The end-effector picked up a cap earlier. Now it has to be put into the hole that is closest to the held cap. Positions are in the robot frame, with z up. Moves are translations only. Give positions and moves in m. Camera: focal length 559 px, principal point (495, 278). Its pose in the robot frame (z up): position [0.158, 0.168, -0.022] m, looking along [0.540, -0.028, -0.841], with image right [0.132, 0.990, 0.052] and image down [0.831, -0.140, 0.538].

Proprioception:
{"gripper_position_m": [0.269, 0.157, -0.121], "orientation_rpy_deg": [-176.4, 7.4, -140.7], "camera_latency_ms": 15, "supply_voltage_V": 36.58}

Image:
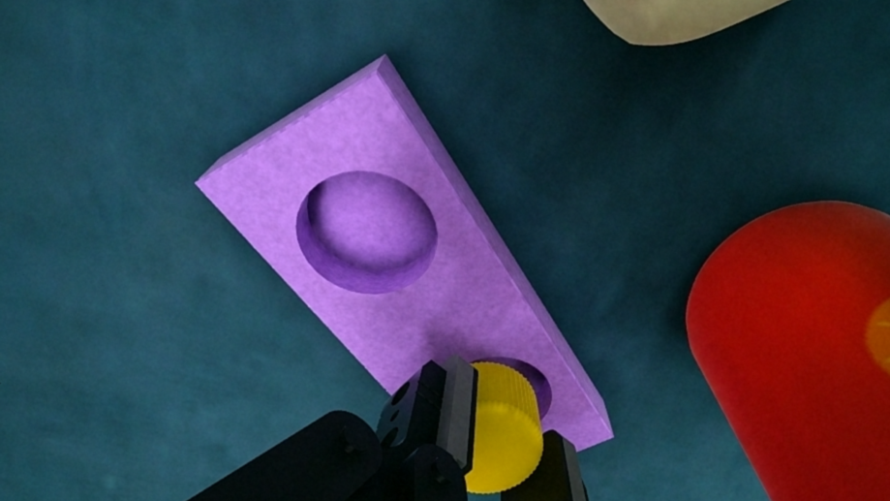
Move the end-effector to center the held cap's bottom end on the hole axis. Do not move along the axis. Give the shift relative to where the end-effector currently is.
[0.001, 0.003, 0.000]
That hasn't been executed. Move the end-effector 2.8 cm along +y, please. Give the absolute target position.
[0.269, 0.185, -0.121]
